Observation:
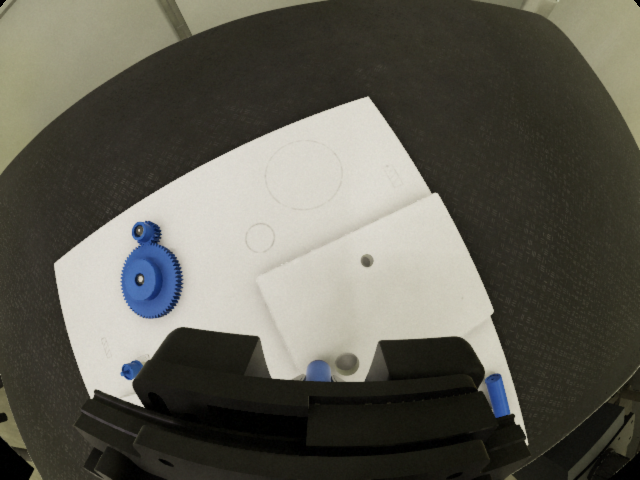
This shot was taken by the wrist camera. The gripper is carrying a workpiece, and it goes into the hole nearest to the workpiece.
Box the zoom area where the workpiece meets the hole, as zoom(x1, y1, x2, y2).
zoom(240, 310, 370, 440)
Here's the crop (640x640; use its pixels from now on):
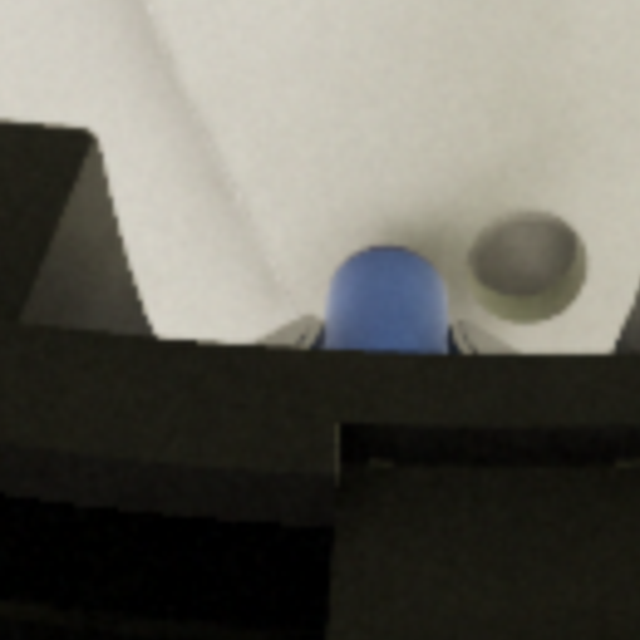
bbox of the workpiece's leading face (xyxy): [327, 243, 447, 349]
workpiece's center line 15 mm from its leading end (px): (385, 343)
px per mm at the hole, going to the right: 7.2
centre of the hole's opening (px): (527, 267)
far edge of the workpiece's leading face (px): (394, 349)
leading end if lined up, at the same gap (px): (531, 279)
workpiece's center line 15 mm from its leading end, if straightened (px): (384, 330)
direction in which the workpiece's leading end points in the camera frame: [0.01, 0.07, 1.00]
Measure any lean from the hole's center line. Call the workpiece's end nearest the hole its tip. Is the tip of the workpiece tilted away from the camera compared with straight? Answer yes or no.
no
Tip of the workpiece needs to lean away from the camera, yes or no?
Yes
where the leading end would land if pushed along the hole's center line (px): (388, 285)
